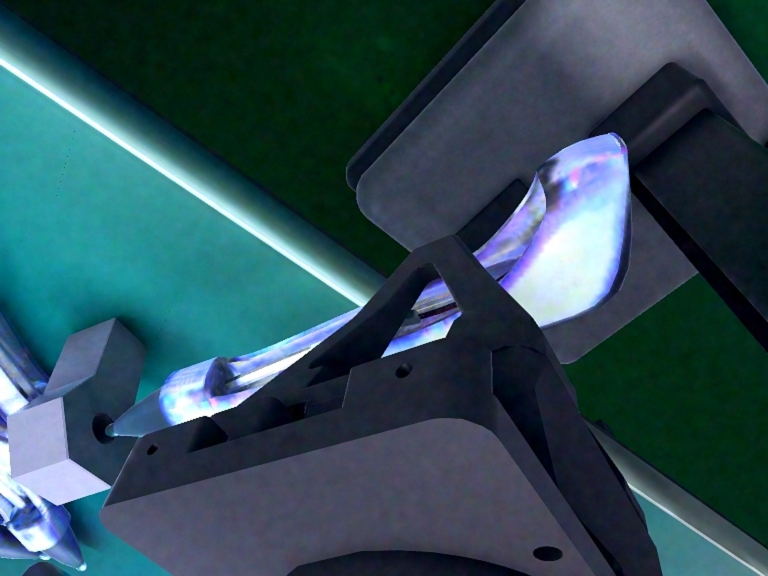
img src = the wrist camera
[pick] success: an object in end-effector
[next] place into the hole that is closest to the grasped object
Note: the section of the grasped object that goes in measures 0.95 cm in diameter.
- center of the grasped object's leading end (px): (108, 431)
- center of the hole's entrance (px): (104, 428)
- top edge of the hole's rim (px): (99, 412)
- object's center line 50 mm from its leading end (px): (221, 387)
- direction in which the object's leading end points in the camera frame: [-0.87, 0.36, 0.33]

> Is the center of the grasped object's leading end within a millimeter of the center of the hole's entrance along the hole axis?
yes
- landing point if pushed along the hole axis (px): (105, 432)
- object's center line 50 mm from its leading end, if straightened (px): (235, 387)

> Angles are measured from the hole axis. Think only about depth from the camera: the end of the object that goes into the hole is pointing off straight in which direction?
Away from the camera

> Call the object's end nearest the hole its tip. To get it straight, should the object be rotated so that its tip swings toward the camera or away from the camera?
Toward the camera

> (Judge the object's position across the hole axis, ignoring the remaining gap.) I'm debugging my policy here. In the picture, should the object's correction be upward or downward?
Upward

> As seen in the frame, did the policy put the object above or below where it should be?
Below
